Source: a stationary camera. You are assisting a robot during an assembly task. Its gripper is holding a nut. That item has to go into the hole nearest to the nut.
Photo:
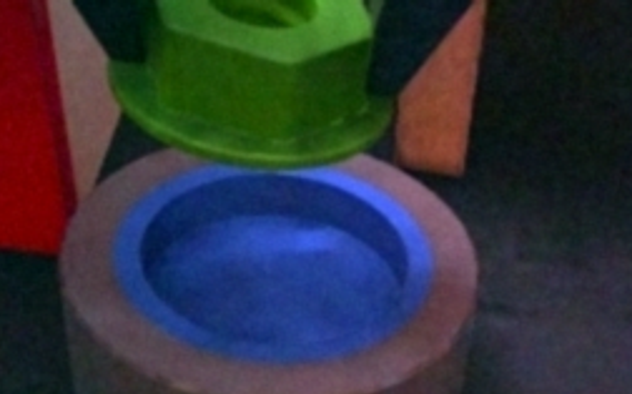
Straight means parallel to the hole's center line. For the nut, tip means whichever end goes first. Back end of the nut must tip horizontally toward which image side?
Left
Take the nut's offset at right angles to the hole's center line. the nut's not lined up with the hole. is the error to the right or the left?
to the left
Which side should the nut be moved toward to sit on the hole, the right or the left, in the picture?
right
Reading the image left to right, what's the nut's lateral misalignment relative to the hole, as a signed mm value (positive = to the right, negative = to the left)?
-3 mm
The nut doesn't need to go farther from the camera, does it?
No, it doesn't.
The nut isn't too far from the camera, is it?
Yes, it is.
